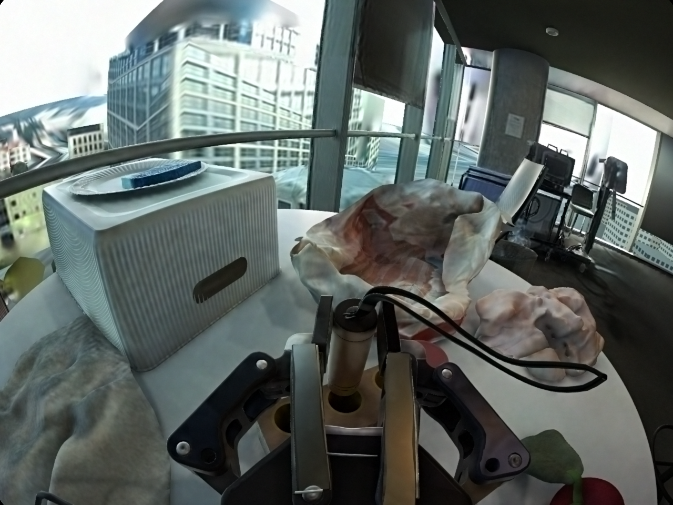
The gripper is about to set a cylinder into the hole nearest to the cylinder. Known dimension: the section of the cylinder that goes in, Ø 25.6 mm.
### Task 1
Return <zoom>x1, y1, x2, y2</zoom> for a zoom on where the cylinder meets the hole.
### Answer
<zoom>210, 280, 410, 480</zoom>
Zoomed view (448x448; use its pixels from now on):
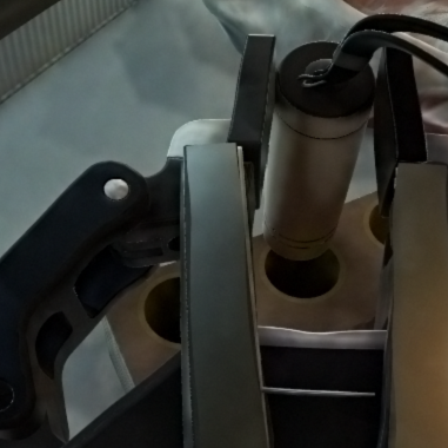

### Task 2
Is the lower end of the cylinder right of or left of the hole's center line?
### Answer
left

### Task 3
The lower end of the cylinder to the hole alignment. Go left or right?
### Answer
right
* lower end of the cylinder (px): (298, 229)

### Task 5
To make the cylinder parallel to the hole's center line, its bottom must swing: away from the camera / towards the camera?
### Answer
towards

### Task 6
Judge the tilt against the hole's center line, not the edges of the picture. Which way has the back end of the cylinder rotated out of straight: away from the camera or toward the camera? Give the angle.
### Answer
Toward the camera, 12.3°
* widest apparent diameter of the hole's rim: 76 px
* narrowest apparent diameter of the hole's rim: 60 px
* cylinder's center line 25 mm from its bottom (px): (304, 196)
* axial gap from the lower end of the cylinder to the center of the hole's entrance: 5 mm
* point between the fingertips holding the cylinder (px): (326, 67)
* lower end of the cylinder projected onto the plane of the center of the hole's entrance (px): (296, 238)
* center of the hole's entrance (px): (302, 267)

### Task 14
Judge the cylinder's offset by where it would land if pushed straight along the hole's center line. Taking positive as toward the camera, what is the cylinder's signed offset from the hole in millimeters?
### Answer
-12 mm

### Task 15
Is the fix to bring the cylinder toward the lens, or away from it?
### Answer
Toward the lens, 12 mm.
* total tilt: 12.3°
